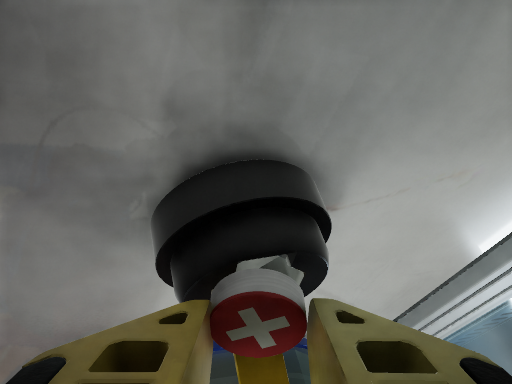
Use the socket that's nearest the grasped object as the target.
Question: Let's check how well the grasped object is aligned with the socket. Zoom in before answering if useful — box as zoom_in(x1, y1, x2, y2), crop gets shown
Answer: zoom_in(140, 120, 380, 360)
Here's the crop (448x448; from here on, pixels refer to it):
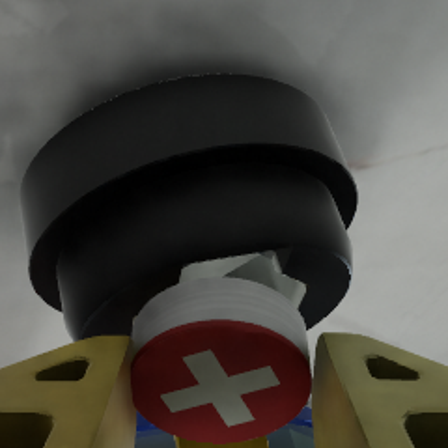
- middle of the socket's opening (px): (220, 312)
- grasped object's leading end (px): (219, 337)
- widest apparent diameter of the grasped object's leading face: 174 px
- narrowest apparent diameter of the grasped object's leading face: 117 px
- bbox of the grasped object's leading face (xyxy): [132, 274, 306, 392]
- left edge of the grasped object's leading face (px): (134, 348)
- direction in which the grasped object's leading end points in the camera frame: [0.00, -0.57, 0.82]
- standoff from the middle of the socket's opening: 8.3 mm
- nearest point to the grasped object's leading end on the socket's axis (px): (235, 366)
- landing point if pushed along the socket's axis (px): (203, 279)
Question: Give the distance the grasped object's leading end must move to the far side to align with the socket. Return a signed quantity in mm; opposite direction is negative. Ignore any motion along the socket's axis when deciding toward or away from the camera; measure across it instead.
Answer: +12.3
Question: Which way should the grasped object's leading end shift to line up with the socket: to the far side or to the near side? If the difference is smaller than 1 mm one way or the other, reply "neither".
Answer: far side
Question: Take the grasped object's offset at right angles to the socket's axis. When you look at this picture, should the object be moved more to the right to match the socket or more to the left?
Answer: right
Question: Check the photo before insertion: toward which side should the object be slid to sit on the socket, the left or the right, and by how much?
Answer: The right, 1.0 mm
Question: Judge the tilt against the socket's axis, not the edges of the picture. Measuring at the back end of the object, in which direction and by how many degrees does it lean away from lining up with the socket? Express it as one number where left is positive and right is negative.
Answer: +12°
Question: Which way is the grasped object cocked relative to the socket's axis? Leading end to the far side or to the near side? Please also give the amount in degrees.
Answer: 21 deg to the far side
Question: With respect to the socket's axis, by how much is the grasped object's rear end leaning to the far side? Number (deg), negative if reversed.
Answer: -21
